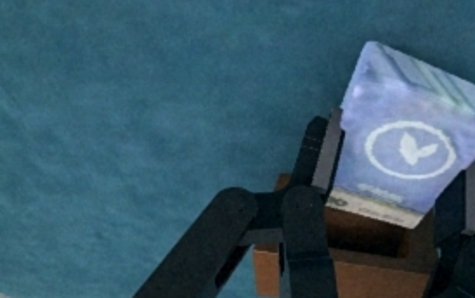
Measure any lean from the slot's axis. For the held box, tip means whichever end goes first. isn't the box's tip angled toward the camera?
no
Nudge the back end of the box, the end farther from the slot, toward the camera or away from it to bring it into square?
Away from it
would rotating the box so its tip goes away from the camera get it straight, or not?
no
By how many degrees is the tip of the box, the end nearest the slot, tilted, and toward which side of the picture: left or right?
10° to the left
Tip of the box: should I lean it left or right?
Right.
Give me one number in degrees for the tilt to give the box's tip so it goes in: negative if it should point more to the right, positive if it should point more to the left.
-10°
